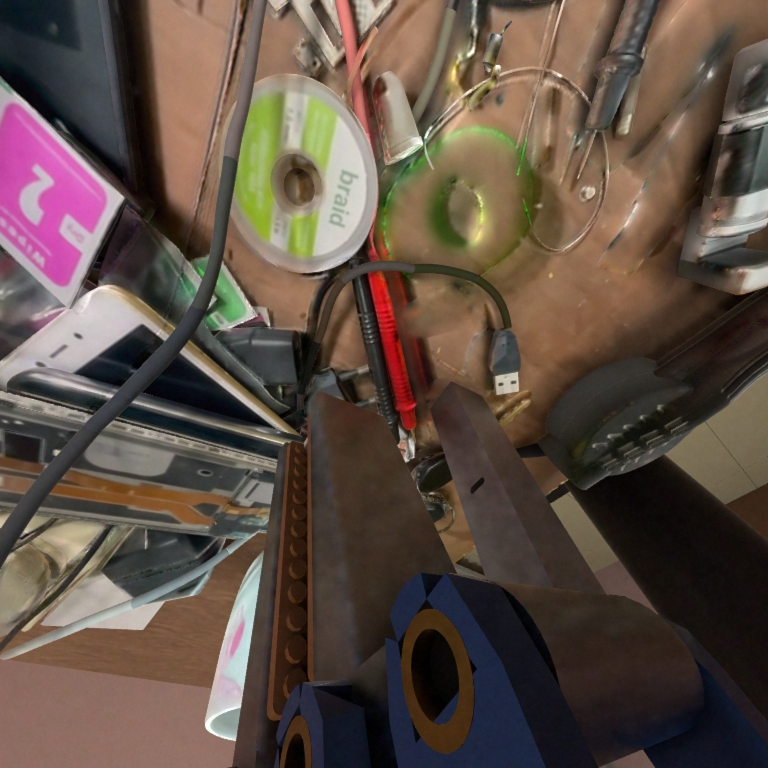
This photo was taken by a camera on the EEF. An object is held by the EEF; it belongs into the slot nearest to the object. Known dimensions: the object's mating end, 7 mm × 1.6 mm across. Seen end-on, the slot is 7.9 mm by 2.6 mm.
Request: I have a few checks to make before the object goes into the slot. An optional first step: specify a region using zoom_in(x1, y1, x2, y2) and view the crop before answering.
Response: zoom_in(370, 420, 530, 580)
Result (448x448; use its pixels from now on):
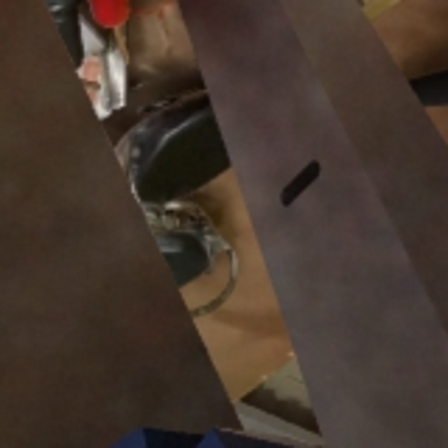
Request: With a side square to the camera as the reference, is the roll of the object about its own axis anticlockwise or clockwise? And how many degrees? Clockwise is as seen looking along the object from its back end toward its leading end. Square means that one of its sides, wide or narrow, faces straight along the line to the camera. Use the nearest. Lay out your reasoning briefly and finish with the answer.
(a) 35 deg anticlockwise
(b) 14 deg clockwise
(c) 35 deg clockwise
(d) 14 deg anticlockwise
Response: Across its leading end, its midline runs from [76, 123] to [100, 84]
Square to the camera, that would run from [84, 130] to [92, 78]
So it's rolled about 35° clockwise
Final answer: c
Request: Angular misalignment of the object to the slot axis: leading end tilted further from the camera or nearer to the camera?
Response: further
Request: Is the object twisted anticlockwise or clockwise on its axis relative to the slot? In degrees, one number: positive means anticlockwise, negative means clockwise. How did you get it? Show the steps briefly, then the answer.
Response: Across its leading end, its midline runs from [76, 123] to [100, 84]
Matched to the slot, that would run from [75, 120] to [102, 87]
So it's rolled about 9° anticlockwise
Final answer: 9
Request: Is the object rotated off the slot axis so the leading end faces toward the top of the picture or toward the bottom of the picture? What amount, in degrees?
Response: up, 8 deg
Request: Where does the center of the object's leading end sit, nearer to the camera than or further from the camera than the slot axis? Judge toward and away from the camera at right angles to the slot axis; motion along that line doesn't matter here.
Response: nearer
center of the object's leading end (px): [88, 104]
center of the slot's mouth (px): [299, 183]
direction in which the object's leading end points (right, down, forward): [0.83, 0.27, 0.49]
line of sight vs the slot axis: 50 deg
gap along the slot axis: 33.6 mm
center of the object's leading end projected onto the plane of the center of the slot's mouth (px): [314, 187]
